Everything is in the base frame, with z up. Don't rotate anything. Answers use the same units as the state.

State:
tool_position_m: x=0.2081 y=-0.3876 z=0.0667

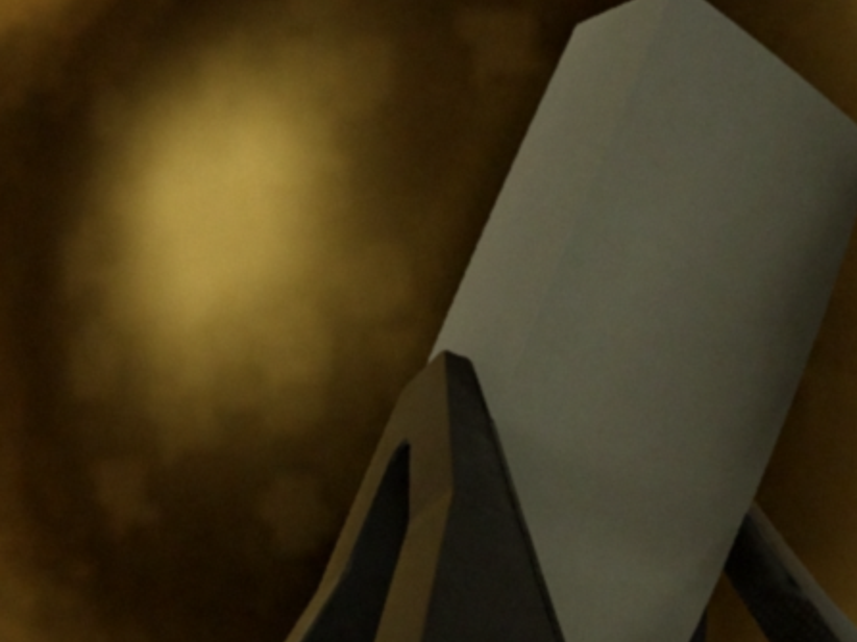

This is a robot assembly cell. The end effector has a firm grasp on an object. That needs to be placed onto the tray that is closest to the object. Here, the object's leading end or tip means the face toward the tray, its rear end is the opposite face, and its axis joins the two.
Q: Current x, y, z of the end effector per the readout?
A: x=0.2081 y=-0.3876 z=0.0667
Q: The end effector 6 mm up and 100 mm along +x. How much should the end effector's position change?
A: x=0.1000 y=0.0000 z=0.0060
